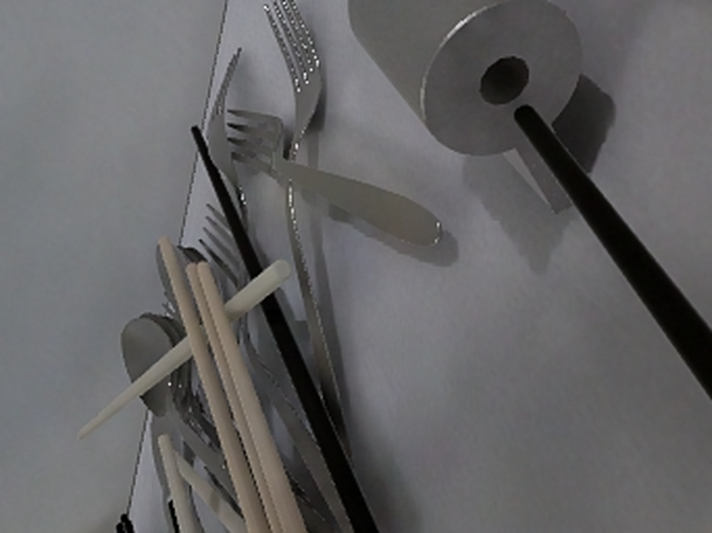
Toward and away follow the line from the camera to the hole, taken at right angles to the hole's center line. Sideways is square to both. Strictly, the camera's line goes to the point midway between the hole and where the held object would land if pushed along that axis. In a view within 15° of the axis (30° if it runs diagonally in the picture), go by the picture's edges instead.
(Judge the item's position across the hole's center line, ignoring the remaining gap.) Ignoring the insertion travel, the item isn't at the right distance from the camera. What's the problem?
It's too far from the camera.
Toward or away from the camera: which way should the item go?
Toward the camera
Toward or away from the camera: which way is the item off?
Away from the camera
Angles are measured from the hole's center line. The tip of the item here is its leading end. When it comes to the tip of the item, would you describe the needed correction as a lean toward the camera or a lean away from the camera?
Toward
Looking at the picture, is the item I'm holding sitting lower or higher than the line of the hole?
lower
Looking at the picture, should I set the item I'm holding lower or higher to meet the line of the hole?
higher
